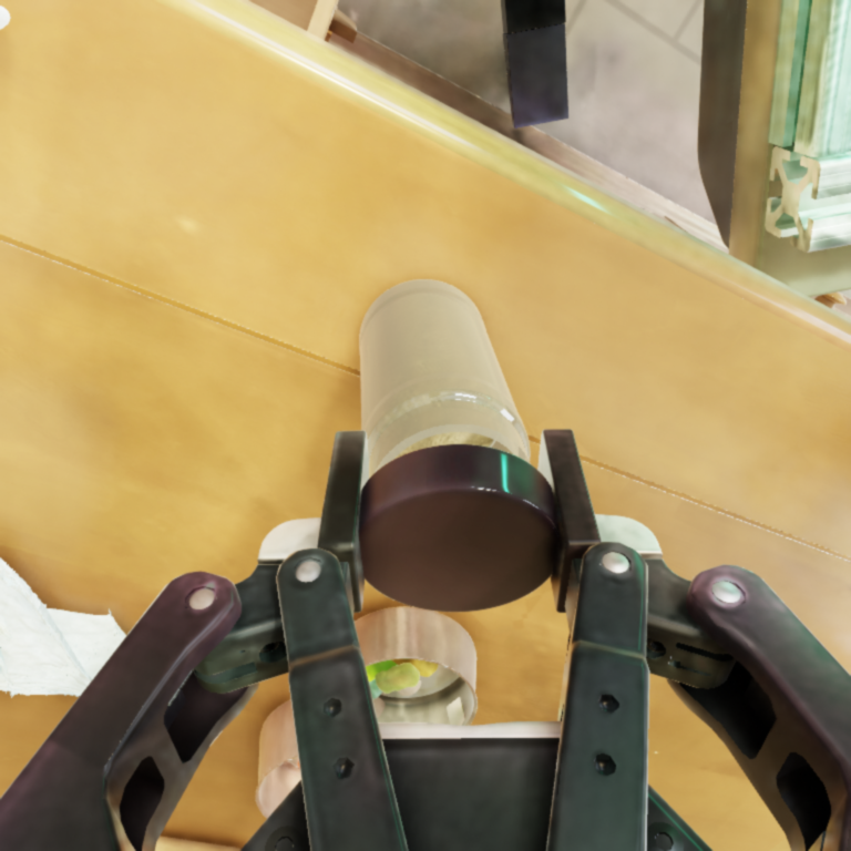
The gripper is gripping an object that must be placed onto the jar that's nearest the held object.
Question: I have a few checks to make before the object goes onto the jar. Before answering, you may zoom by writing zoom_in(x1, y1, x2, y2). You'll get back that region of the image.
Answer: zoom_in(270, 360, 570, 660)
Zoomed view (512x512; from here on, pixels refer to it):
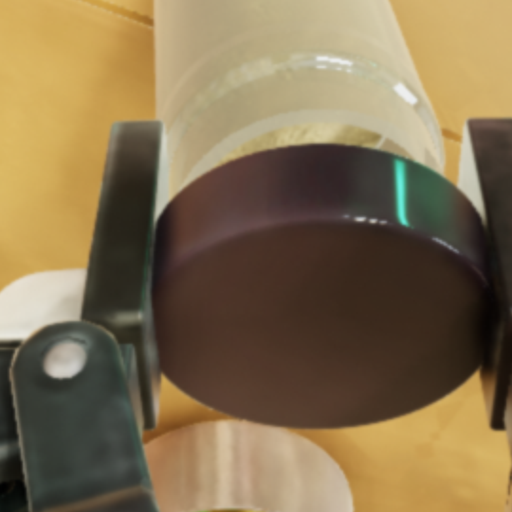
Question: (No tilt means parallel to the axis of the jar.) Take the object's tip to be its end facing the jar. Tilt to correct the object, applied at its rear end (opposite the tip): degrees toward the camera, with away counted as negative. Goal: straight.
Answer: 10°
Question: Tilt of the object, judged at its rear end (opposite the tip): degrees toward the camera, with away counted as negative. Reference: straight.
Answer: -10°
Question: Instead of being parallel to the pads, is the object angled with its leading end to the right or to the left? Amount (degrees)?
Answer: 0°
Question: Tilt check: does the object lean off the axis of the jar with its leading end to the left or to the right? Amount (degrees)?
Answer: Right, 7°
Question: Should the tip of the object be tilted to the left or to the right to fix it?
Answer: The tip should be tilted to the left.
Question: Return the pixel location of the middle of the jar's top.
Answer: (312, 228)
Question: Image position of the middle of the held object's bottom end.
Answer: (317, 260)
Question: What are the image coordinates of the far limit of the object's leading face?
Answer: (340, 356)
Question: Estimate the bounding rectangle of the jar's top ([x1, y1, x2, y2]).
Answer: [171, 110, 451, 333]
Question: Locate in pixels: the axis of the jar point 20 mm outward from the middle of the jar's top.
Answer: (332, 330)
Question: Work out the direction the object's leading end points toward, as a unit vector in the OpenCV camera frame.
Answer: [0.00, -0.69, 0.72]
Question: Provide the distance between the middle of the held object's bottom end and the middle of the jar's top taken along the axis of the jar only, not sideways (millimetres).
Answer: 7 mm
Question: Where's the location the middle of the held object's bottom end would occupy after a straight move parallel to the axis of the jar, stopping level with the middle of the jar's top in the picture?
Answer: (311, 228)
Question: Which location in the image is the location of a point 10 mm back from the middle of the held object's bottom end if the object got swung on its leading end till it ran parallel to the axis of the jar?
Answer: (327, 312)
